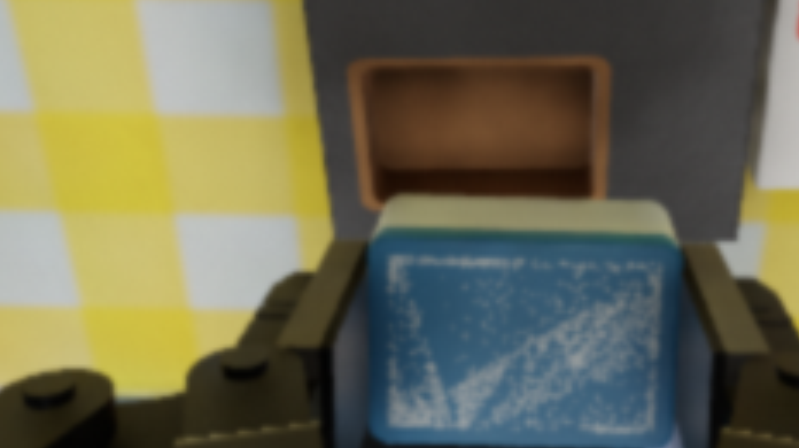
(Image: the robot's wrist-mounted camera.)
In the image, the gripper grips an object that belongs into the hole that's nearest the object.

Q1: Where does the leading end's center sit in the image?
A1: (523,287)
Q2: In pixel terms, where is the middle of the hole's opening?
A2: (481,137)
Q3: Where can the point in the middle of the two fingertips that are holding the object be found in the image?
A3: (523,318)
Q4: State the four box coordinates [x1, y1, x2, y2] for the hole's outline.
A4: [359, 64, 598, 204]
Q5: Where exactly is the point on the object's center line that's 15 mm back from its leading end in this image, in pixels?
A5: (523,333)
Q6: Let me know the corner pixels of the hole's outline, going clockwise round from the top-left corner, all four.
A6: (359,67), (598,64), (593,202), (373,204)
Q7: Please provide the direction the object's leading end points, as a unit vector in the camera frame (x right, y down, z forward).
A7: [0.02, -0.20, 0.98]
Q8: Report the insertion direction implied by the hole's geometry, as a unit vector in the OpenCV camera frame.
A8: [0.00, -0.50, 0.86]
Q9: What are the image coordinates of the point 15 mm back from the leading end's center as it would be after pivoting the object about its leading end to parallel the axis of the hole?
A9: (524,361)
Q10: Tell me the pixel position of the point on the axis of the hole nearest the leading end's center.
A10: (473,290)
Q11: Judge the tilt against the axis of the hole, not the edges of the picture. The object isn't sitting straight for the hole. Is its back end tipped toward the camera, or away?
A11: Toward
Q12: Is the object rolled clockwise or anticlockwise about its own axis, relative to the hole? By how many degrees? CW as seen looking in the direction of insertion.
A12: clockwise, 1.9°
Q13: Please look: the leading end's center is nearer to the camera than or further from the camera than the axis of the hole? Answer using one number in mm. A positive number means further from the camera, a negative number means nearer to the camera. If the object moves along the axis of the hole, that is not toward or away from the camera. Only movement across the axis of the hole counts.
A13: -0.9
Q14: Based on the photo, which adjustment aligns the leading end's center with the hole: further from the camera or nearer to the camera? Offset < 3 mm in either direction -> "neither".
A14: neither
